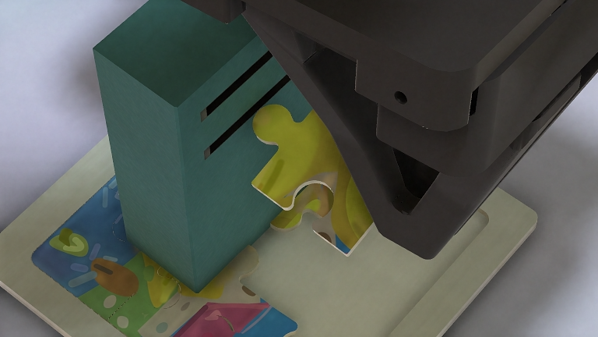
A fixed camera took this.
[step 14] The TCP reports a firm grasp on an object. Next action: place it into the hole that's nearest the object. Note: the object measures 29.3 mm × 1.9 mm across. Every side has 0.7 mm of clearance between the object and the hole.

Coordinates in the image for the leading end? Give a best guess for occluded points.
(258, 113)
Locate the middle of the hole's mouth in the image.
(253, 109)
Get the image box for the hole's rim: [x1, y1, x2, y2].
[209, 66, 295, 154]
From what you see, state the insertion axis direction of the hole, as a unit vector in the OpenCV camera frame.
[-0.76, -0.54, 0.36]
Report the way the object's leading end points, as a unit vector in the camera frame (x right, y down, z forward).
[-0.76, -0.55, 0.36]
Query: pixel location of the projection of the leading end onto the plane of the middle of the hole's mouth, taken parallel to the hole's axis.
(254, 110)
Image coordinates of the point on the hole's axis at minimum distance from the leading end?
(257, 112)
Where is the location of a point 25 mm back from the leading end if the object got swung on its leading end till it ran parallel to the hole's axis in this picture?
(339, 170)
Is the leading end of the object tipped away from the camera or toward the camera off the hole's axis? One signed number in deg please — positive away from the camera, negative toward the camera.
0
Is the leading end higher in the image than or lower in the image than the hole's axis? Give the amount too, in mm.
Lower, 0.1 mm
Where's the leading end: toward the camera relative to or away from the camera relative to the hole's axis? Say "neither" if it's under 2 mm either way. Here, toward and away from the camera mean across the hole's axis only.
neither
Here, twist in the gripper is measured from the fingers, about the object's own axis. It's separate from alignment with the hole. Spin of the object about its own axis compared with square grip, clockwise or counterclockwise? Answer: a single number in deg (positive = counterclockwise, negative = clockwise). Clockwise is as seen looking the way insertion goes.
+25
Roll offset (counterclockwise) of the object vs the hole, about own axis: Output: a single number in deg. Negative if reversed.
+16
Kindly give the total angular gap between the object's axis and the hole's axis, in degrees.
1°
